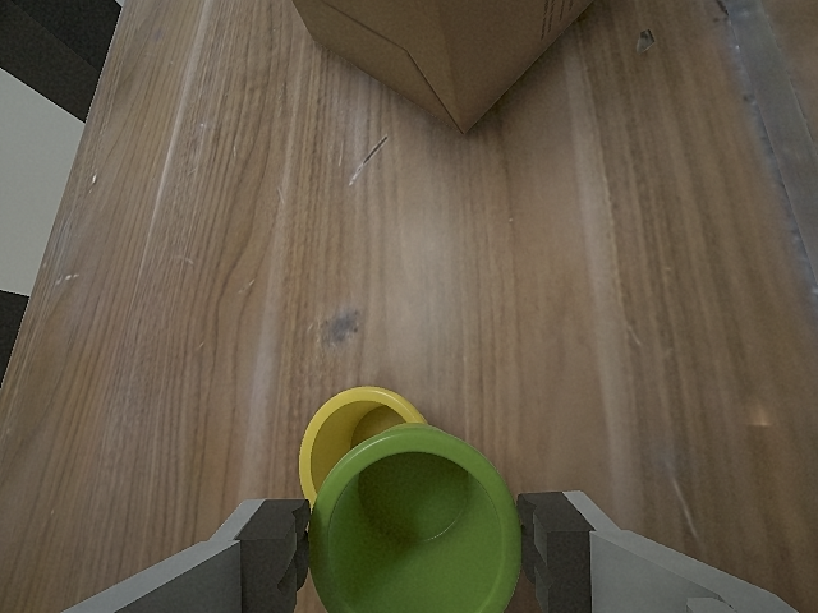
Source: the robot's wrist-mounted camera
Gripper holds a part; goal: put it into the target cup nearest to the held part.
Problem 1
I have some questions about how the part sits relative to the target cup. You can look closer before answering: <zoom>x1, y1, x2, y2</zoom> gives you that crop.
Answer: <zoom>220, 153, 680, 613</zoom>
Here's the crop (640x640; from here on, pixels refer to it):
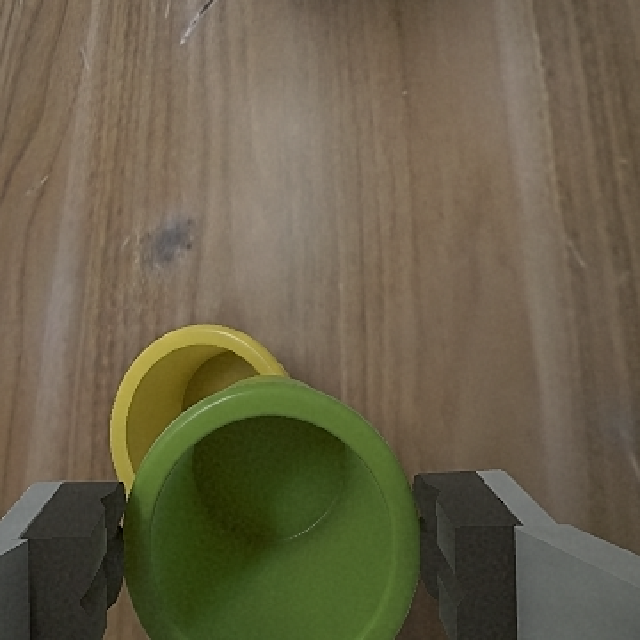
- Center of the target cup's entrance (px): (198, 429)
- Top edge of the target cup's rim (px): (201, 343)
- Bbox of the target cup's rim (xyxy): [124, 343, 278, 523]
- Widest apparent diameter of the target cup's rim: 180 px
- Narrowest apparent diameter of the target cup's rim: 153 px
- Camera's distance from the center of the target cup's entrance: 14.1 cm
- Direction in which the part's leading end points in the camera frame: [0.01, 0.11, 0.99]
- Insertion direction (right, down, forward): [0.26, 0.25, 0.93]
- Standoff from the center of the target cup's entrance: 5.9 mm
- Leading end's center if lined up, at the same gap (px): (189, 433)
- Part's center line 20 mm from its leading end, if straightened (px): (245, 479)

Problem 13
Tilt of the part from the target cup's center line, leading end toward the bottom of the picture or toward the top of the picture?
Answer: Up

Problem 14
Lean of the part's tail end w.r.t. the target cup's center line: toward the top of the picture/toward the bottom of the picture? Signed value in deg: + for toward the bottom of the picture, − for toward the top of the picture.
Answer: 8.7

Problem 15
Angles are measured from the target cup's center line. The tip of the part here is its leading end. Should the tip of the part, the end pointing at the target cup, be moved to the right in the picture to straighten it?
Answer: Yes

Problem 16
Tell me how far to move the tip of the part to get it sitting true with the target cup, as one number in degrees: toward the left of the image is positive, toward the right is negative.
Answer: -14.2°

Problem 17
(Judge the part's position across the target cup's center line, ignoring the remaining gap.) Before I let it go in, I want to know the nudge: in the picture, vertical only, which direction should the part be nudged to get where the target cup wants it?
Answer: Up
